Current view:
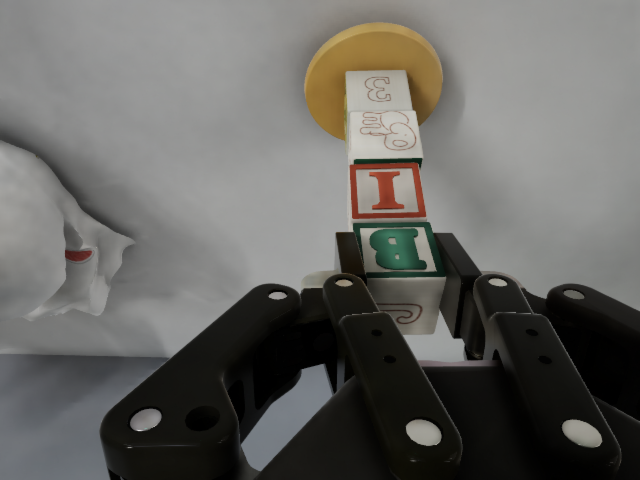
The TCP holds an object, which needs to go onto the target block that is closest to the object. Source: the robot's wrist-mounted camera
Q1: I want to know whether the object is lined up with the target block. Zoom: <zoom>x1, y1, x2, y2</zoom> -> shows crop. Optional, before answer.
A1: <zoom>250, 140, 450, 340</zoom>
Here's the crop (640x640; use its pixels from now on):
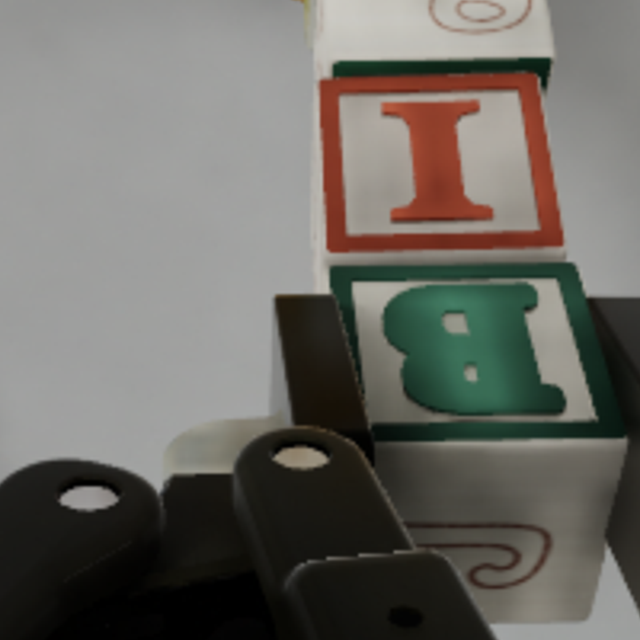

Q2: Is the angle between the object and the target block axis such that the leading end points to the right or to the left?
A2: Left

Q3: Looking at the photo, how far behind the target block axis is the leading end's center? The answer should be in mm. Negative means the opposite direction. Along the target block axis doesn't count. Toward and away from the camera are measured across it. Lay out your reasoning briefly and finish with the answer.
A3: Leading end at (440, 355), target block at (436, 323)
Gap along the axis ≈ 8.2 mm
Pushed straight on, it lands at (434, 301)
Its miss has a component of 22.2 px toward the viewer
Scale that way ≈ 4.37 px/mm
Offset = 22.2 / 4.37 = 5.1 mm
Answer: -5.1

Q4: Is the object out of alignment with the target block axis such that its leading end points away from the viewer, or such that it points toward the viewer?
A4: Away

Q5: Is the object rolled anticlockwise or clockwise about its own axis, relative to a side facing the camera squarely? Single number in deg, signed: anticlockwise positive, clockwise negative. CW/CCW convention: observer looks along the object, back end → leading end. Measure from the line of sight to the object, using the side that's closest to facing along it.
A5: -12

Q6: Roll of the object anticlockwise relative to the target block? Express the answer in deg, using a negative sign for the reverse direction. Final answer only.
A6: -1

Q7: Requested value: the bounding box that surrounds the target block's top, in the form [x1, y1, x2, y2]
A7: [317, 250, 571, 387]

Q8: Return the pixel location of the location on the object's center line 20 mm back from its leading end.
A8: (461, 473)

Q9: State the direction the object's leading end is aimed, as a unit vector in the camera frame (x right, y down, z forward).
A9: [-0.01, -0.65, 0.76]

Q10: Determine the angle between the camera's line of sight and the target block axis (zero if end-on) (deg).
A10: 56

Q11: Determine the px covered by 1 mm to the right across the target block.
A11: 7.8

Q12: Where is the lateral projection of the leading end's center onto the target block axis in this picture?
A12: (441, 377)
